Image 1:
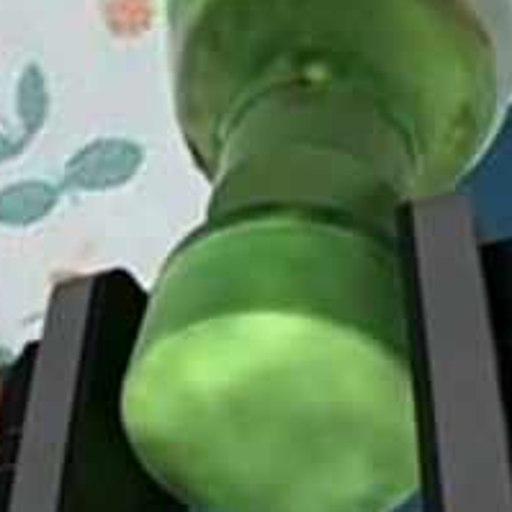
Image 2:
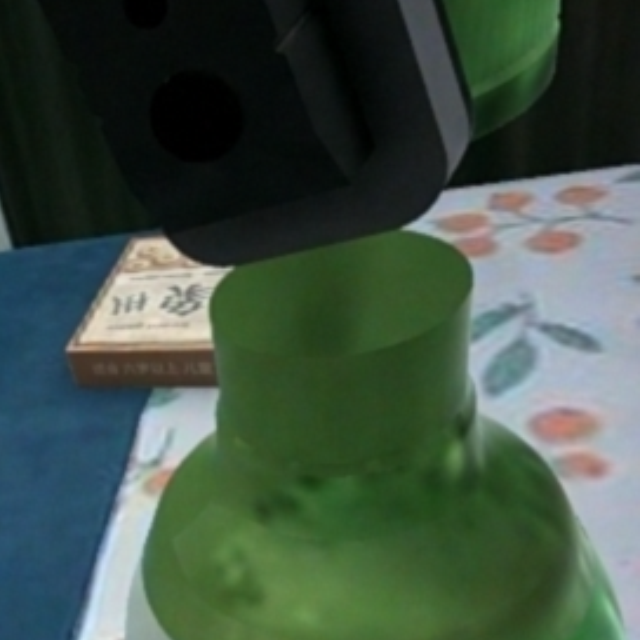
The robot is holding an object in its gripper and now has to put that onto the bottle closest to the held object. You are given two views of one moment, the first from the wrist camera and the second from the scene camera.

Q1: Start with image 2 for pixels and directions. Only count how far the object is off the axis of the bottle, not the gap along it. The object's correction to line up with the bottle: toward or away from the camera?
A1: Away
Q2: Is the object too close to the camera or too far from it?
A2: Too close
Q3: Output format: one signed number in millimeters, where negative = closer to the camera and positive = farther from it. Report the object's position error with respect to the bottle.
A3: -3
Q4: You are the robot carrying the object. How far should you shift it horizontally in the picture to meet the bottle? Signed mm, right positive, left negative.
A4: -2 mm
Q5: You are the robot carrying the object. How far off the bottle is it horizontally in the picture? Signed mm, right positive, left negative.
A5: +2 mm
